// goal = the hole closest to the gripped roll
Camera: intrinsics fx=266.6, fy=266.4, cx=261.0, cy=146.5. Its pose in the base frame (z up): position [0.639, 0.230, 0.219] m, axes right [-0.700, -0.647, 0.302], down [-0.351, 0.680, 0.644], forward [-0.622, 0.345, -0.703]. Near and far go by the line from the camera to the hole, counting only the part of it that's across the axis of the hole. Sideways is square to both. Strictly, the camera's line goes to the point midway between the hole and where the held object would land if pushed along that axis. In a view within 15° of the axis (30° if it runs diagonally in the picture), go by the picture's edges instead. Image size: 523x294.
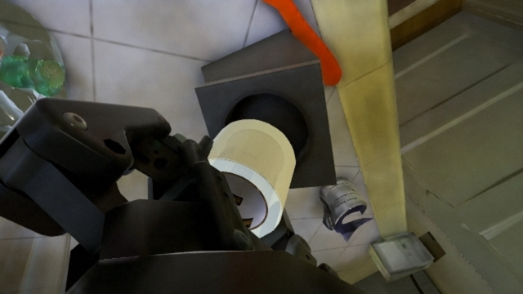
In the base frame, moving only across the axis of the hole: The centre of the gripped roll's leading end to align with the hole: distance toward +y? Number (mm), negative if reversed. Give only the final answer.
-14

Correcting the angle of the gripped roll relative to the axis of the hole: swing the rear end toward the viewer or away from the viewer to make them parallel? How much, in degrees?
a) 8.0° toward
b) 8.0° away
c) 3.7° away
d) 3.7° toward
a

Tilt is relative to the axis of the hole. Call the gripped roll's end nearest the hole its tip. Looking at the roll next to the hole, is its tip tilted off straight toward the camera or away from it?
Its tip is tilted off toward the camera.

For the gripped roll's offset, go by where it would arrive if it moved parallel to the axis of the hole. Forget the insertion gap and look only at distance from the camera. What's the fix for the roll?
Move it toward the camera.

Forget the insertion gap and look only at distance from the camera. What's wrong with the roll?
Too far from the camera.

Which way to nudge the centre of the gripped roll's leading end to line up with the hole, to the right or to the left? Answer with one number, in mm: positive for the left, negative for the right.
0

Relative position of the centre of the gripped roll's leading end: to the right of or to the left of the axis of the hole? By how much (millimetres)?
0 mm

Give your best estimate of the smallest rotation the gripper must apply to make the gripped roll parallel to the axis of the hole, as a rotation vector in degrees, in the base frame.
[6, 2, -4]

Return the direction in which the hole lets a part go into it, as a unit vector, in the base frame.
[-0.56, -0.09, -0.82]

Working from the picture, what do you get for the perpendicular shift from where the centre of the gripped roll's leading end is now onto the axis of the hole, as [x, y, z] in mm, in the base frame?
[3.9, -14.3, -1.1]

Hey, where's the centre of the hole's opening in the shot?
(265, 135)

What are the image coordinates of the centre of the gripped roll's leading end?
(254, 156)

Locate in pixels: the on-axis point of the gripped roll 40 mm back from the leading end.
(235, 193)

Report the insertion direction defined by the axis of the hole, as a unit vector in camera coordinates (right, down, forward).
[0.20, -0.40, 0.90]

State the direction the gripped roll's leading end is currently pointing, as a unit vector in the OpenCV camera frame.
[0.25, -0.51, 0.82]

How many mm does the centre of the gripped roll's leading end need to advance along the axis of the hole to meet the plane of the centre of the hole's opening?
7 mm

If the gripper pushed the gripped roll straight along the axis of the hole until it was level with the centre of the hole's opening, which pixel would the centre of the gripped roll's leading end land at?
(256, 152)

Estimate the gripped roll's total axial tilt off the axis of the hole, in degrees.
8.0°
